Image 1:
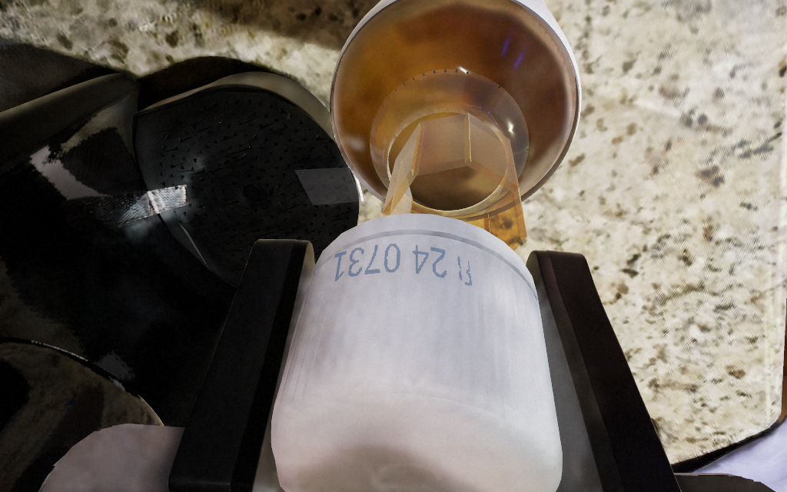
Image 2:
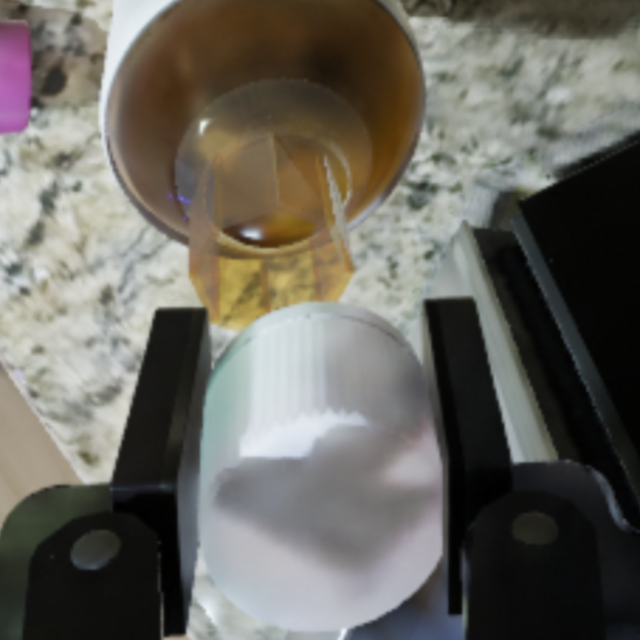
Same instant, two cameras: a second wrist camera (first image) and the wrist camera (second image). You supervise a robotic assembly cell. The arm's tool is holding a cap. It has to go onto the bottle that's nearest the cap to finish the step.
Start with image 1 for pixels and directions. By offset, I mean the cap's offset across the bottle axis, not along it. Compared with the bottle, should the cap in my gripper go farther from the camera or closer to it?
It should go farther from the camera.
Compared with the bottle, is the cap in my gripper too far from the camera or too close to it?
It's too close to the camera.
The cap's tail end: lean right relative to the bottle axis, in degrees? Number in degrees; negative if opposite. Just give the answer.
1
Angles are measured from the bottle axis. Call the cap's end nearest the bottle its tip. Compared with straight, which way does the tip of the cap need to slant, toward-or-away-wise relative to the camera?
Away from the camera
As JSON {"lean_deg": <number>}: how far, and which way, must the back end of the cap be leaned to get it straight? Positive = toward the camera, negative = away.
{"lean_deg": 7}
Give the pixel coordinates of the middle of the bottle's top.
(454, 224)
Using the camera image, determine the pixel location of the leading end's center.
(420, 305)
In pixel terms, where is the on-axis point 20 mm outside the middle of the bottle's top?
(452, 294)
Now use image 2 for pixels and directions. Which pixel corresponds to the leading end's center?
(316, 401)
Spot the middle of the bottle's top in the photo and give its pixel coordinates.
(272, 273)
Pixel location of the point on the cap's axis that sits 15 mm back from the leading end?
(324, 474)
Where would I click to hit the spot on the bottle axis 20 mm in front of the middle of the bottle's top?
(280, 358)
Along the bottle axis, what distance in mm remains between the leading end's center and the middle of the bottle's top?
26.4 mm
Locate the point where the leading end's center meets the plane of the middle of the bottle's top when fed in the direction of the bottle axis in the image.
(301, 284)
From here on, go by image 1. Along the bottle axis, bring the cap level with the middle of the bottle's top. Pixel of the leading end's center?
(431, 209)
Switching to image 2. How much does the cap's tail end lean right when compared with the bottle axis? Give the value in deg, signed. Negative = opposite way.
-1
